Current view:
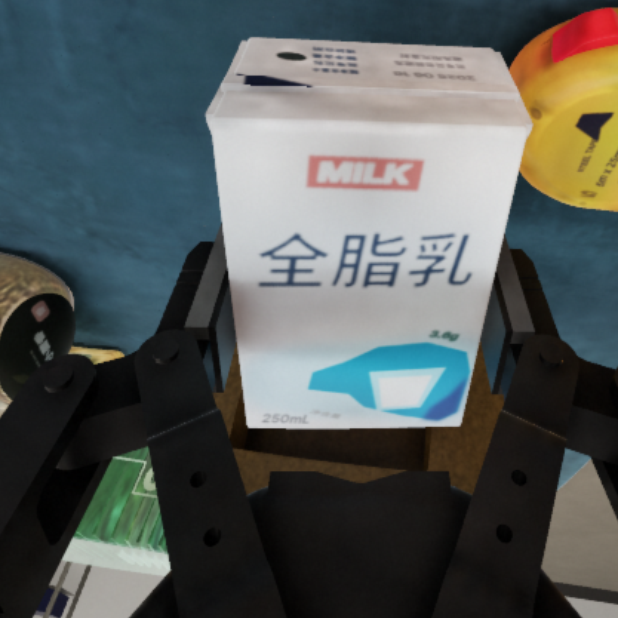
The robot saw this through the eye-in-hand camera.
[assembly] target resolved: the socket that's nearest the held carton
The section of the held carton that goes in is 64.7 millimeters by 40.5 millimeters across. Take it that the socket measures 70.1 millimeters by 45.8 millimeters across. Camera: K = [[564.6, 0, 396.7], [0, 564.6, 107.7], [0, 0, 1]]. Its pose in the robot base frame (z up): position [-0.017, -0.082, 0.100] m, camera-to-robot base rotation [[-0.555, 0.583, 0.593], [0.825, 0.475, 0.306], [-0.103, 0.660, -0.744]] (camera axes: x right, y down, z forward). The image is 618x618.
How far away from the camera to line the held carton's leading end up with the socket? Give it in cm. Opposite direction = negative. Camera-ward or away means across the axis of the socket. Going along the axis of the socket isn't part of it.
+0.53
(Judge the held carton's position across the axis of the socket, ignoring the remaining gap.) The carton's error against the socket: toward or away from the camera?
Toward
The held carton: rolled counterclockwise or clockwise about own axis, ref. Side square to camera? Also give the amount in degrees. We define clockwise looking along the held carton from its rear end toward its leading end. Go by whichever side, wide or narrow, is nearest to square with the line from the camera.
Counterclockwise, 2 deg
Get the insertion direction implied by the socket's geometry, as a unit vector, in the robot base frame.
[0.86, 0.51, 0.00]
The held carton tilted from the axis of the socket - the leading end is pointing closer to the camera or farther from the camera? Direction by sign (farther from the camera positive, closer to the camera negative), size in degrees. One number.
-11
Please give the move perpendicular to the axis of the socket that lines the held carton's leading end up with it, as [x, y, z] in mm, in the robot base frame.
[3.6, -6.1, -4.1]
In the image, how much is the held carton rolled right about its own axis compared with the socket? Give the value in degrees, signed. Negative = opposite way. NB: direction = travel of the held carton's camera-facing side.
+7
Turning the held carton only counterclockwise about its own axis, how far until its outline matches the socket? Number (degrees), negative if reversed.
-7
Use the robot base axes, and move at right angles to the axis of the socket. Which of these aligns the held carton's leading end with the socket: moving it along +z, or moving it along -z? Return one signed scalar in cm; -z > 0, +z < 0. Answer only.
+0.41
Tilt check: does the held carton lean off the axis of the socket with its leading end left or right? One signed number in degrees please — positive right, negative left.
-1
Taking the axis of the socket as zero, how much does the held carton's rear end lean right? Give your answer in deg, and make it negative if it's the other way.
+1
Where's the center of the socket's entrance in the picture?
(338, 391)
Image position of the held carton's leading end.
(356, 367)
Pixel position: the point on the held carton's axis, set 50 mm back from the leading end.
(362, 257)
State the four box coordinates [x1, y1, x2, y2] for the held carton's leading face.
[245, 314, 462, 430]
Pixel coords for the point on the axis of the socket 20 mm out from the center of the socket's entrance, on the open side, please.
(337, 367)
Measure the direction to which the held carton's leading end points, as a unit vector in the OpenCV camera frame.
[-0.07, 0.85, 0.52]
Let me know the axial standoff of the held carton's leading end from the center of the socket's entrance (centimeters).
3.15 cm
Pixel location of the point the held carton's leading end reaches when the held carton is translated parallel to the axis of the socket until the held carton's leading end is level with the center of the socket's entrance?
(355, 405)
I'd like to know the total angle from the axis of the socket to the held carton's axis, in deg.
11 deg
